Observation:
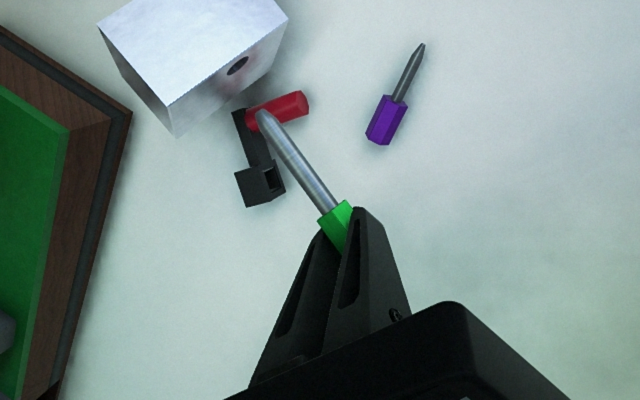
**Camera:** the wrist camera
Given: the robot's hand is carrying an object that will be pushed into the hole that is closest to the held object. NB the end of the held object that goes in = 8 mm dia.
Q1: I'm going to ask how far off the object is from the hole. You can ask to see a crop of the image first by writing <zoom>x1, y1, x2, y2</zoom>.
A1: <zoom>170, 40, 330, 200</zoom>
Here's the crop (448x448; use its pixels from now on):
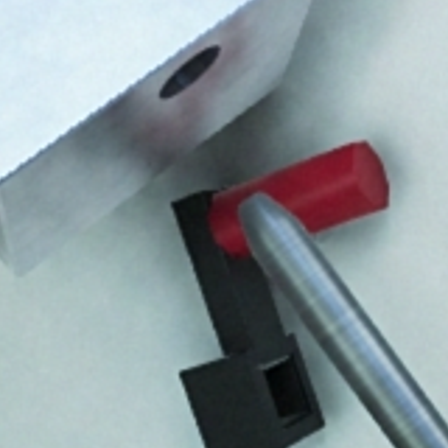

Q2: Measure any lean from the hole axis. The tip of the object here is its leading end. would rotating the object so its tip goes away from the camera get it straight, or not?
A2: no

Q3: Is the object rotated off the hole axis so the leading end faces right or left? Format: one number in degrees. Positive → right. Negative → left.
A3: 4

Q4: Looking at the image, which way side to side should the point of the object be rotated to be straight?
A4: Left
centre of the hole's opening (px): (189, 72)
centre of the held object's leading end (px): (249, 201)
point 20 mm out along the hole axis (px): (283, 186)
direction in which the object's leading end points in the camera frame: [-0.59, -0.81, 0.00]
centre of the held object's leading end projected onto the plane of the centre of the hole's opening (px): (160, 94)
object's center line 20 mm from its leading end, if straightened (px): (342, 312)
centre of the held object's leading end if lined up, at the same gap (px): (277, 178)
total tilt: 6°
